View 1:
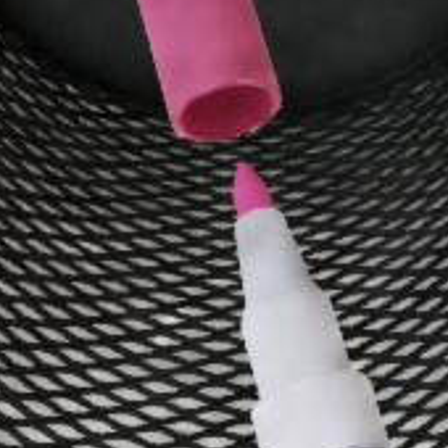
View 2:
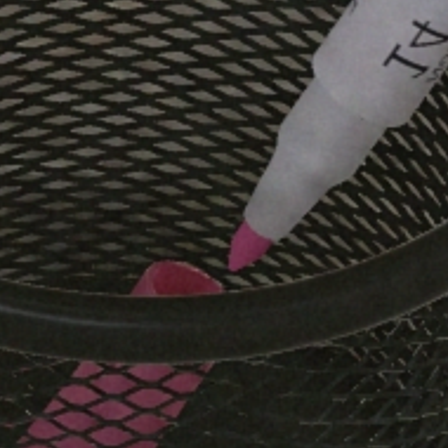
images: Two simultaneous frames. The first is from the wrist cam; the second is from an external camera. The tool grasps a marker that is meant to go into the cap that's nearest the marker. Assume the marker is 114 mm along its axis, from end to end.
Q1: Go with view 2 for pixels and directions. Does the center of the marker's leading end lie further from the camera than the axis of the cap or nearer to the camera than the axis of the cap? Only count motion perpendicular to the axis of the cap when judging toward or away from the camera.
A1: further

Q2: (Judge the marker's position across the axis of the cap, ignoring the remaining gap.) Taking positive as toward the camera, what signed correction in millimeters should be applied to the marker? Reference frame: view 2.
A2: +0.7 mm

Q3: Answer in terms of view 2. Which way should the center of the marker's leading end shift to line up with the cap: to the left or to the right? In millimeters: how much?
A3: left, 1.4 mm

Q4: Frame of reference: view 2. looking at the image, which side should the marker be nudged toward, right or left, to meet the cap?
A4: left

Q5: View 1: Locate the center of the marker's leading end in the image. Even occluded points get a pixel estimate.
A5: [241, 163]

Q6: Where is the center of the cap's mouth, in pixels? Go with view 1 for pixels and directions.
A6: [227, 112]

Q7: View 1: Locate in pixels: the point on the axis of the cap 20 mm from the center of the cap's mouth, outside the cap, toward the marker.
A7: [280, 298]

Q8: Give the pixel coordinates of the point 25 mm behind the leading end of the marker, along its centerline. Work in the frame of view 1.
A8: [313, 406]

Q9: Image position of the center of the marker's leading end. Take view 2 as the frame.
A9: [231, 268]

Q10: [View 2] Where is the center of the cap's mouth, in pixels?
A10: [193, 298]

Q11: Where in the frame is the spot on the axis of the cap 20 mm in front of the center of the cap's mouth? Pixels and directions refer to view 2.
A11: [296, 152]

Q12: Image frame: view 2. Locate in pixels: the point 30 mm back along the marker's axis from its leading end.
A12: [392, 43]

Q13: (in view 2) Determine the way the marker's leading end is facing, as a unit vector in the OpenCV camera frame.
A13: [-0.50, 0.72, 0.48]

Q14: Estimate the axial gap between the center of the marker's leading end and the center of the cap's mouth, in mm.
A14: 4.9 mm

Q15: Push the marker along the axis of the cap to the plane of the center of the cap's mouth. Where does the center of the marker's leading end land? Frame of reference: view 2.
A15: [207, 303]

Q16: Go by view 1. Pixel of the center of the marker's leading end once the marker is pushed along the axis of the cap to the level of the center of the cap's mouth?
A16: [229, 120]

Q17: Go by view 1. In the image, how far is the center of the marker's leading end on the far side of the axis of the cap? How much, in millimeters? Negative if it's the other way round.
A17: 1.6

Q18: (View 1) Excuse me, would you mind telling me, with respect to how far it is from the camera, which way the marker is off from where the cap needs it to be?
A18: Too far from the camera
